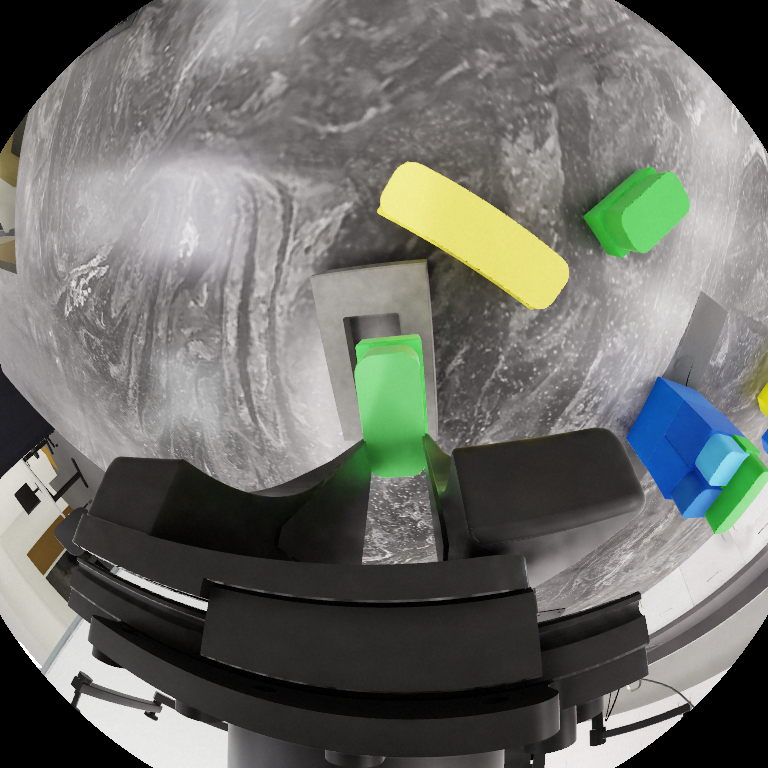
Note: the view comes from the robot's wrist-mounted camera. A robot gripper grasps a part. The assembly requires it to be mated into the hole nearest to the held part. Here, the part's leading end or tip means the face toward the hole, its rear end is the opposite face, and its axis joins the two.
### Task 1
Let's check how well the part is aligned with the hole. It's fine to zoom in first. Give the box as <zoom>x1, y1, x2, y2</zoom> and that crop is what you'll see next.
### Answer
<zoom>230, 250, 480, 500</zoom>
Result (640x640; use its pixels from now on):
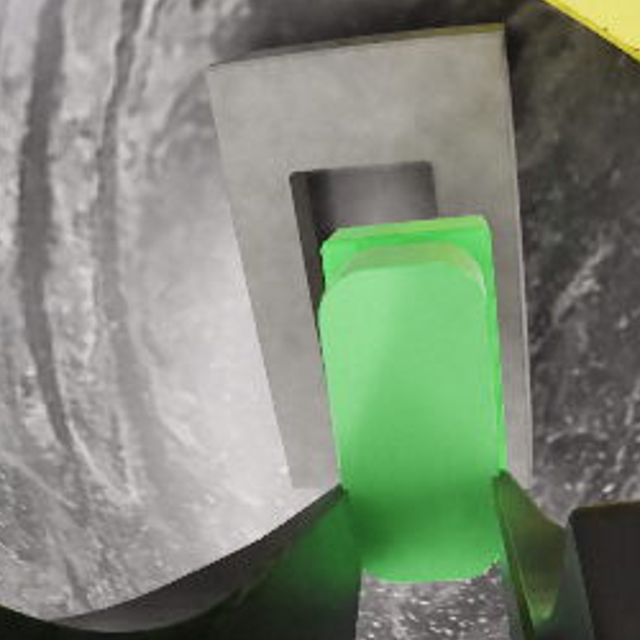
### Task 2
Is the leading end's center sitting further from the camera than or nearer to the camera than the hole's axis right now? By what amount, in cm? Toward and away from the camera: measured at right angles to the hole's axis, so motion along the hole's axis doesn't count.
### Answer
0.0 cm
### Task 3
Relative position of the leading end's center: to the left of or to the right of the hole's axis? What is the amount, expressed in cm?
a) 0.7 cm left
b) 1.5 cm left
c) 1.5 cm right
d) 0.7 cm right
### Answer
c
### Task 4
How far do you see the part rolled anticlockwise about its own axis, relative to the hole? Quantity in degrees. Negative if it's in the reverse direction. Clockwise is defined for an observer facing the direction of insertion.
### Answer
0.4
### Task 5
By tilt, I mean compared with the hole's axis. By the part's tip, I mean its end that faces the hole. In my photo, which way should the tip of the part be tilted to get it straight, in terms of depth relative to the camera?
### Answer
Toward the camera
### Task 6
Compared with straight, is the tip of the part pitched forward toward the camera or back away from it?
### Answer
The tip is pitched back away from the camera.
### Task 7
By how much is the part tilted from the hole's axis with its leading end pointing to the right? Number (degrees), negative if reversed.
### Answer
-1.3
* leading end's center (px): (424, 366)
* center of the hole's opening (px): (377, 296)
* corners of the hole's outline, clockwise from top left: (287, 172), (431, 160), (458, 410), (331, 412)
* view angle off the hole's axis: 26.8°
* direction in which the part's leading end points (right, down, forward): [0.07, -0.28, 0.96]
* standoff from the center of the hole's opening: 2.4 cm
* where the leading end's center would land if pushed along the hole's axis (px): (437, 318)
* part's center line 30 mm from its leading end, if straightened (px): (403, 446)
